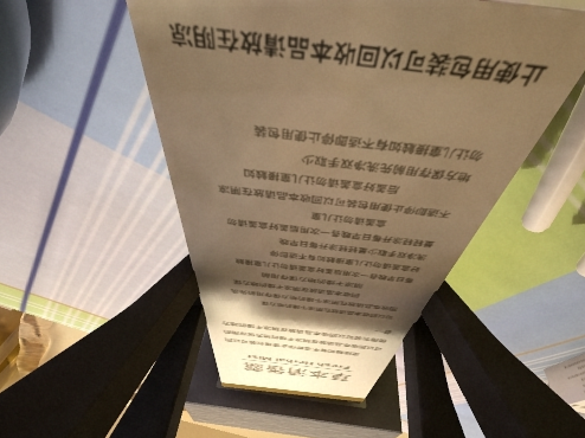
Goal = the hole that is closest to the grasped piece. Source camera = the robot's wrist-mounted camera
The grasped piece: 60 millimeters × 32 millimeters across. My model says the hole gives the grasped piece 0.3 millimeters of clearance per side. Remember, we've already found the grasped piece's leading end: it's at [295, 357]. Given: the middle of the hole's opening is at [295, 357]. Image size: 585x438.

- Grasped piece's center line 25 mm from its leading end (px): [300, 331]
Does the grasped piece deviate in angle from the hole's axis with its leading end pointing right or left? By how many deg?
1° right
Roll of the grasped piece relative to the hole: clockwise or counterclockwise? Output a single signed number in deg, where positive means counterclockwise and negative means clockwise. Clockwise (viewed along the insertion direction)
+1
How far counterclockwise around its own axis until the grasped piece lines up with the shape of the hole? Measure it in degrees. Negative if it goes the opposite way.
-1
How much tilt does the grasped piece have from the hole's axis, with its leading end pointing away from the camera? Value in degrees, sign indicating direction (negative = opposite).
-2
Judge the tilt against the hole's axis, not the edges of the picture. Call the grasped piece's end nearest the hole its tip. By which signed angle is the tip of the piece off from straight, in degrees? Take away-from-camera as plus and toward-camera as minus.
-2°
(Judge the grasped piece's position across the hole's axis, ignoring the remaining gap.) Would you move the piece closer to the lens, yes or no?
No
